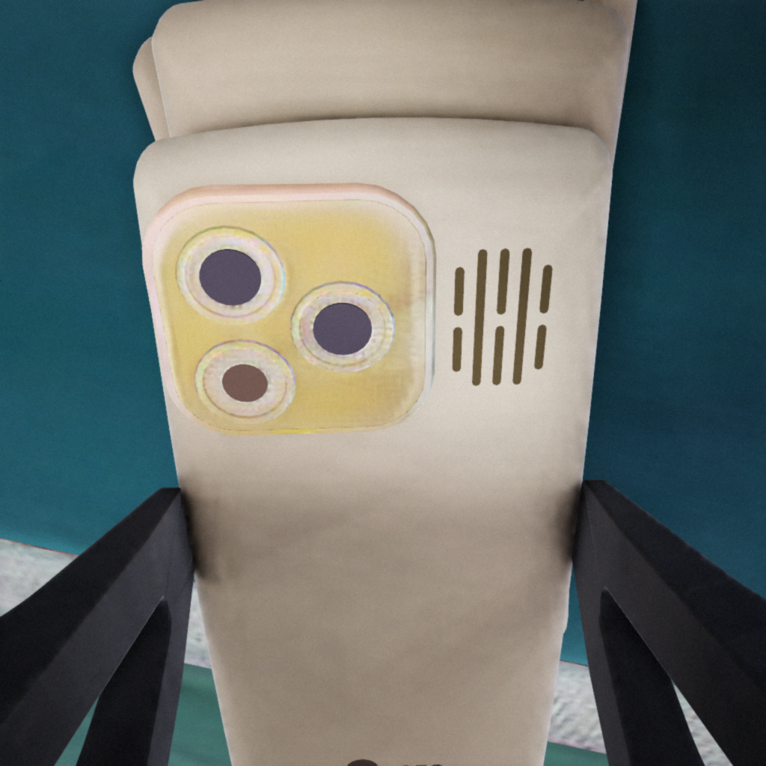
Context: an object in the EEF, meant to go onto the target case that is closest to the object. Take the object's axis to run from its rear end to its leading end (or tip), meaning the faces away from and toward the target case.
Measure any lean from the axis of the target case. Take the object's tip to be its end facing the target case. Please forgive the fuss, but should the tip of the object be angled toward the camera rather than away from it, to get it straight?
Yes

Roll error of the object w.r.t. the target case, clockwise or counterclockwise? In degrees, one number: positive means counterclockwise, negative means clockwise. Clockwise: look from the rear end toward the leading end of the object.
-2

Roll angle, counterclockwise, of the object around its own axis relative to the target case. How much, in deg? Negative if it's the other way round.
-2

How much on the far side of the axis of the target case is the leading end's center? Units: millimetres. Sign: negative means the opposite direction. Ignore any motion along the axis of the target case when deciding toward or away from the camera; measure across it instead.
7.9

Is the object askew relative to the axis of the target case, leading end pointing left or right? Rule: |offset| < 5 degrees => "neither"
Left

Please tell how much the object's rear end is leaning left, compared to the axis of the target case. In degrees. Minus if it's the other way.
-8
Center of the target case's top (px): (394, 468)
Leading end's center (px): (383, 575)
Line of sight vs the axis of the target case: 48 degrees
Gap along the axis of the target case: 14.3 mm
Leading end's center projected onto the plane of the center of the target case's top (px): (395, 502)
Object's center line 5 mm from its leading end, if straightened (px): (378, 603)
